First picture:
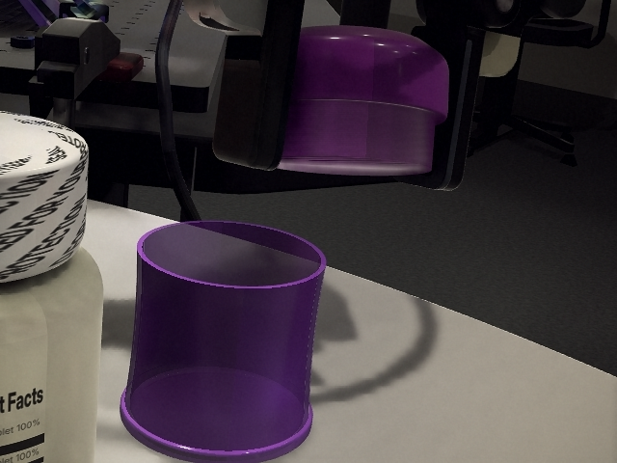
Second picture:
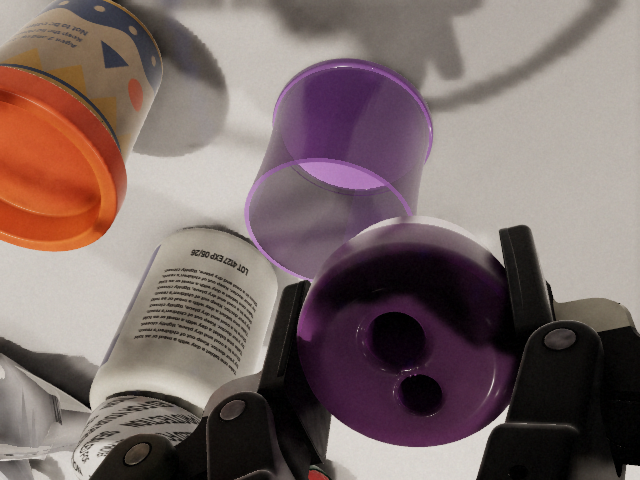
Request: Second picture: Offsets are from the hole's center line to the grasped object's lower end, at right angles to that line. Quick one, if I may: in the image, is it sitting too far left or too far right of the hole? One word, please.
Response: right
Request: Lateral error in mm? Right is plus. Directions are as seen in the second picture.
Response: 23 mm
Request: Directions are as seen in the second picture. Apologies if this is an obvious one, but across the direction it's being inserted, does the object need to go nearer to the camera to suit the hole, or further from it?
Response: further
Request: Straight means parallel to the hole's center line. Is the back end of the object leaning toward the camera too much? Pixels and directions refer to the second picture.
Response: Yes
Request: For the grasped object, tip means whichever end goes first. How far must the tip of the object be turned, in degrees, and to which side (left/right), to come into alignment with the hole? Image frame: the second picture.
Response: 2.6 degrees, left
